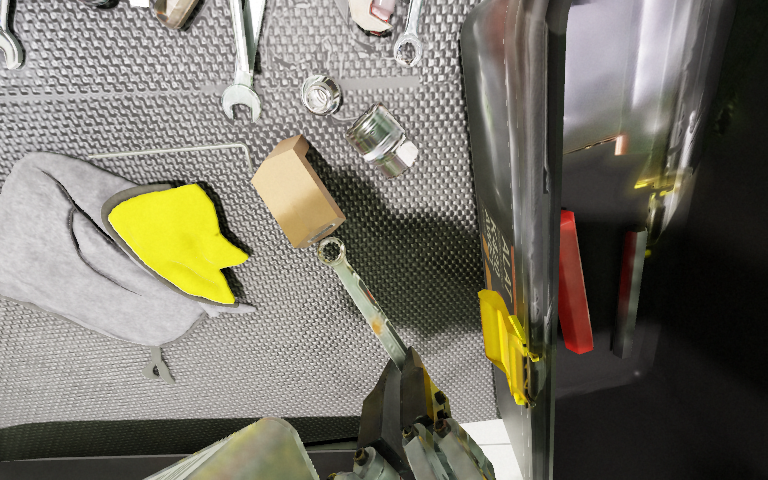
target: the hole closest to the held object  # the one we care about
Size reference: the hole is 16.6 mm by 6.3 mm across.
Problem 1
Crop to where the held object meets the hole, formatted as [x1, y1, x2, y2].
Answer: [300, 210, 410, 320]
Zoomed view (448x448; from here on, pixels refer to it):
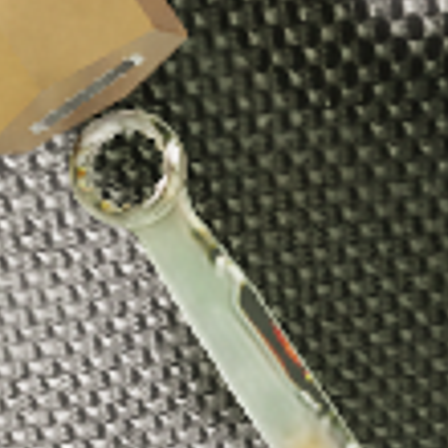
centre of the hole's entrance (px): (87, 94)
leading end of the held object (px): (97, 120)
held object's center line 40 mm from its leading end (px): (252, 368)
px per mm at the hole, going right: 7.4
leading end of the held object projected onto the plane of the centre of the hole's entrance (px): (84, 99)
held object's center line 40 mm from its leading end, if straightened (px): (258, 364)

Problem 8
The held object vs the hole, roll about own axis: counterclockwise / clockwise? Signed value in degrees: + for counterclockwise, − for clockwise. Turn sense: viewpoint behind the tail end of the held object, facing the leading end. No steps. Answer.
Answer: -9

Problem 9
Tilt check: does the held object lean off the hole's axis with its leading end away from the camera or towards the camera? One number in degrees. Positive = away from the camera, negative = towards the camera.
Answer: 2

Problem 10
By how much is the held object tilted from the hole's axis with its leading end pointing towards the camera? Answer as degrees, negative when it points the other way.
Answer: -2

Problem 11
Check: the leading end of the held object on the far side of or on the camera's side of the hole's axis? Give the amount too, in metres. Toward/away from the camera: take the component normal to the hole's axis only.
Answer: Can't tell exactly from this view: probably between 0.0040 m to the camera's side and 0.0070 m to the far side. A closer look or another angle would help.
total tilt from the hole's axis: 2°
